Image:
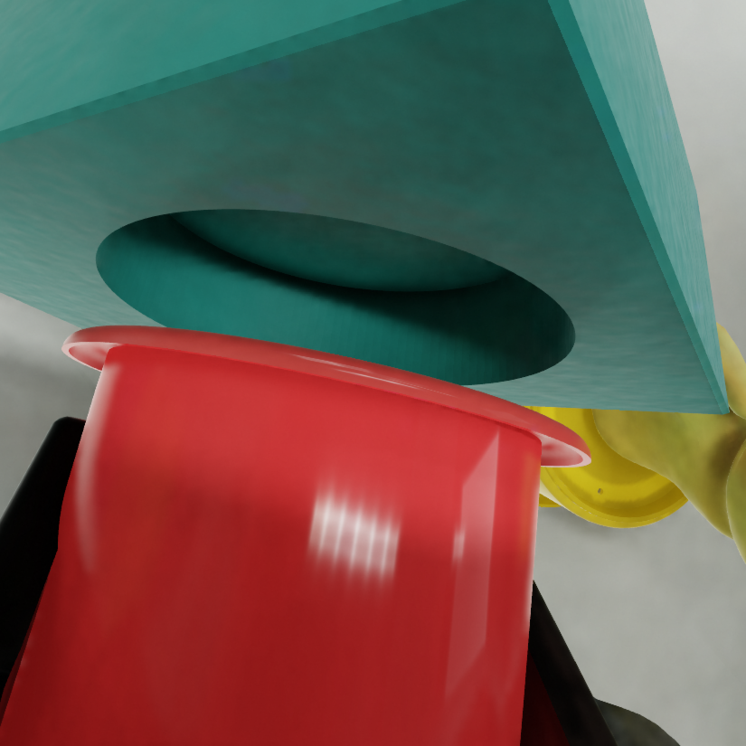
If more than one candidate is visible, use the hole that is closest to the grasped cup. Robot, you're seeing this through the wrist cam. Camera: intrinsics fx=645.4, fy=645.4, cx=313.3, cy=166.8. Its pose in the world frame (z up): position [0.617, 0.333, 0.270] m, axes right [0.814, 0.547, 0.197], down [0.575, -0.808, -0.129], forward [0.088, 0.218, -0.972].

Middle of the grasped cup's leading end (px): (320, 392)
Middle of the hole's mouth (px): (326, 320)
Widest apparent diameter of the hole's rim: 485 px
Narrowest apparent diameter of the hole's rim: 156 px
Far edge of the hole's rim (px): (318, 374)
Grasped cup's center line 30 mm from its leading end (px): (272, 646)
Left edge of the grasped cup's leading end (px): (84, 341)
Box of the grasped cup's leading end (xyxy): [72, 317, 587, 446]
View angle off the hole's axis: 73 deg
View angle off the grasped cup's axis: 83 deg
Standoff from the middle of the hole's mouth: 12.5 mm
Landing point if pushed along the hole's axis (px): (334, 307)
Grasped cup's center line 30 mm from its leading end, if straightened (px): (278, 652)
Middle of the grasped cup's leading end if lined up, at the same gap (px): (312, 400)
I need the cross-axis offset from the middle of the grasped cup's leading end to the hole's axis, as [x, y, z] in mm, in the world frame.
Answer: [1.6, -2.0, -6.5]
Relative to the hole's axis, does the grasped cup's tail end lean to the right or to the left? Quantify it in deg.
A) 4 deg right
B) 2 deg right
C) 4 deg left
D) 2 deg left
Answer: D
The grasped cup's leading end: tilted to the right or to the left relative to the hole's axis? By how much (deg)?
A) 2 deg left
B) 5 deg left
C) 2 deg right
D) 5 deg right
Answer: C
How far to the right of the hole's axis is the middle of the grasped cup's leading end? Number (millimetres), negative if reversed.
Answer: +0.9
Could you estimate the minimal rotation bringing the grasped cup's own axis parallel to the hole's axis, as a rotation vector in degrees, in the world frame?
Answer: [-5, -2, 0]
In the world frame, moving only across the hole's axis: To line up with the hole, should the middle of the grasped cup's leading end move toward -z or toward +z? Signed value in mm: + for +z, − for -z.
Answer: -6.5
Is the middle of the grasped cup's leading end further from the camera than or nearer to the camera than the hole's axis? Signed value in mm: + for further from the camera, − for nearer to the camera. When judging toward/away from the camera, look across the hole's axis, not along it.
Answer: -7.0
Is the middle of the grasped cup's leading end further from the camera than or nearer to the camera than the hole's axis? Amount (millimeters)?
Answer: Nearer, 7.0 mm
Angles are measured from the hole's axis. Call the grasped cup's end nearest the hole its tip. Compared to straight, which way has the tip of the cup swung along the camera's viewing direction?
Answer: Toward the camera
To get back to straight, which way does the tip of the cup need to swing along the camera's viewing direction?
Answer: Away from the camera
